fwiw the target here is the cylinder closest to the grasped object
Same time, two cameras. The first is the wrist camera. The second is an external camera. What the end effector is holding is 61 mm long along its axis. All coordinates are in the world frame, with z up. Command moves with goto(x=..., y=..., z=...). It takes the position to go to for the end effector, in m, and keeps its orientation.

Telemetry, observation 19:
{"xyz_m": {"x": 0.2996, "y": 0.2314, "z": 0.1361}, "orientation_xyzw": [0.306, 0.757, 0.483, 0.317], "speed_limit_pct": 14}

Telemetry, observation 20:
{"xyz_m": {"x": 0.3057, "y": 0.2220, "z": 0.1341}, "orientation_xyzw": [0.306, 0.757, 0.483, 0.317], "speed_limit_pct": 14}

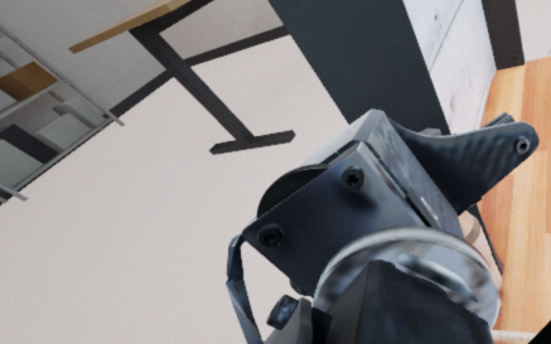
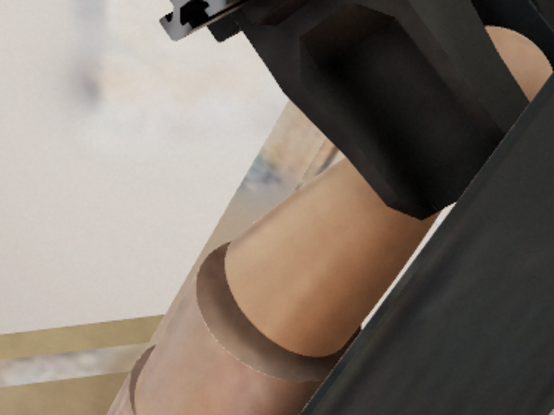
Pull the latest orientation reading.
[0.306, 0.757, 0.483, 0.317]

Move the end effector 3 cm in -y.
goto(x=0.3057, y=0.1920, z=0.1341)

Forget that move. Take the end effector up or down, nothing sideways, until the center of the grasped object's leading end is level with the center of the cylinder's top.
goto(x=0.3057, y=0.2220, z=0.1307)

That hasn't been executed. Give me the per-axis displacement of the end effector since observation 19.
{"x": 0.0061, "y": -0.0094, "z": -0.0020}

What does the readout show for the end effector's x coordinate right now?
0.3057
